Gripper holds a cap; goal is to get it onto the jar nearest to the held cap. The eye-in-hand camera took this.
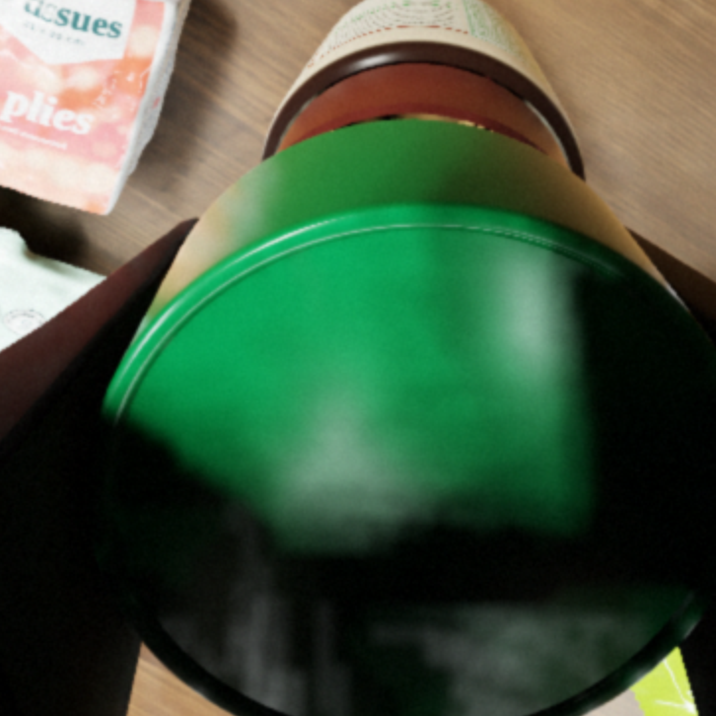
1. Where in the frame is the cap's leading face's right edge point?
(652, 357)
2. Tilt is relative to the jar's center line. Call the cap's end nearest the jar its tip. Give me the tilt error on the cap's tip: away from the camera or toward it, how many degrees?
Away from the camera, 5°
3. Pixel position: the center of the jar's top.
(415, 267)
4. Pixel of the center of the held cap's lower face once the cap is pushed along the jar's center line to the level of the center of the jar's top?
(411, 266)
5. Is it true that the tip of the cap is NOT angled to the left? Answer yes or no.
no
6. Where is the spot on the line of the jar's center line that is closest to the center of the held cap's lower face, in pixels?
(411, 356)
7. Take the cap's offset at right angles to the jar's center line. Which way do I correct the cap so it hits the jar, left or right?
right
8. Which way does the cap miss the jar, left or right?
left
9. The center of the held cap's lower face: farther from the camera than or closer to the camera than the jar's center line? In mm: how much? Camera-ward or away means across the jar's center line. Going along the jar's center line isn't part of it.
0 mm
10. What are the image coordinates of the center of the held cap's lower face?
(407, 354)
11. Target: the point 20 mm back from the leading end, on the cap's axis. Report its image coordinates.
(420, 508)
